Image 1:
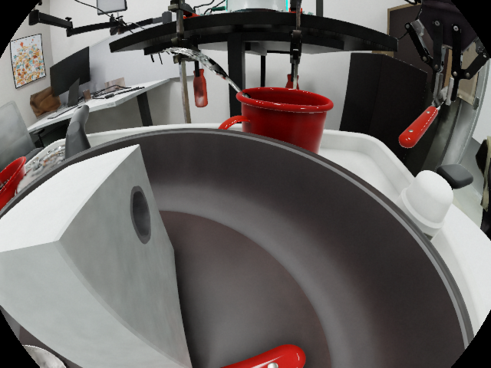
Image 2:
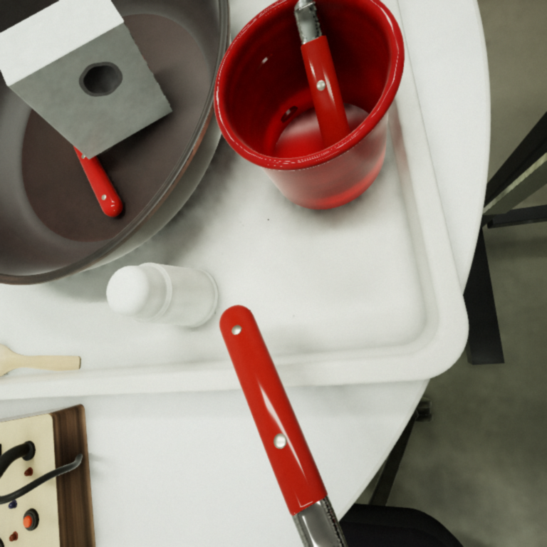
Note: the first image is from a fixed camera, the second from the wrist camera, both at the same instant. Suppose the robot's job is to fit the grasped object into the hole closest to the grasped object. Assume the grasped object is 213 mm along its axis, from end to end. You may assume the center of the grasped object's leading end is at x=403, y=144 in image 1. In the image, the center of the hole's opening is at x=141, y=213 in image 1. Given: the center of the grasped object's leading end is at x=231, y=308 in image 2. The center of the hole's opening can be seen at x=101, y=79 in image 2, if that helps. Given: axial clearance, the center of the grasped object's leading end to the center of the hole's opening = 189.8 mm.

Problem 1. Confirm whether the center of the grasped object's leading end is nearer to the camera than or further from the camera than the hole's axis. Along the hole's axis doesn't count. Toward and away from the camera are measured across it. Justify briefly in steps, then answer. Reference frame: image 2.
Image 2: leading end at x=231, y=308, hole at x=101, y=79
Image 1: leading end at x=403, y=144, hole at x=141, y=213
Let g be the gap along the axis, d the offset away from image 2's camera, and s the offset to the right in image 2
s ≈ 0.7 mm
In image 2 it looks 103.9 mm out along the axis: 0.56 g + 0.83 d = 103.9
In image 1 it looks 181.9 mm out along the axis: 0.96 g + 0.09 d + 0.27 s = 181.9
Solving: g = 189.5 mm, d = -2.7 mm
Answer: Nearer
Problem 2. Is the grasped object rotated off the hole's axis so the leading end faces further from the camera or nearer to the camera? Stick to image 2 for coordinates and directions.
Further
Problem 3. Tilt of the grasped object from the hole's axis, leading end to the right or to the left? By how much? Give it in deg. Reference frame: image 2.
6° right
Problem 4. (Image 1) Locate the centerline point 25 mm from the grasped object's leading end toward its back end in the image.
x=414, y=132
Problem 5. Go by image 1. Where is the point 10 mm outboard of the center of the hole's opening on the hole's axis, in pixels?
x=164, y=207
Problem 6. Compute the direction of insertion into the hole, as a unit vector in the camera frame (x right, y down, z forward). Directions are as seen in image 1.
[-0.93, 0.23, -0.28]
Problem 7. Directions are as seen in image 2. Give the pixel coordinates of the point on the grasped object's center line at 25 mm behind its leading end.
x=247, y=348
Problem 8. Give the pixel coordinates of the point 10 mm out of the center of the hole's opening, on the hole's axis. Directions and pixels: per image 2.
x=106, y=88
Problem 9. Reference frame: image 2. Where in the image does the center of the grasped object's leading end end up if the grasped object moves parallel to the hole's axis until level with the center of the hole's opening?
x=100, y=76
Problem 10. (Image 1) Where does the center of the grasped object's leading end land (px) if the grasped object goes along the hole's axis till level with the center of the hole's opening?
x=140, y=207
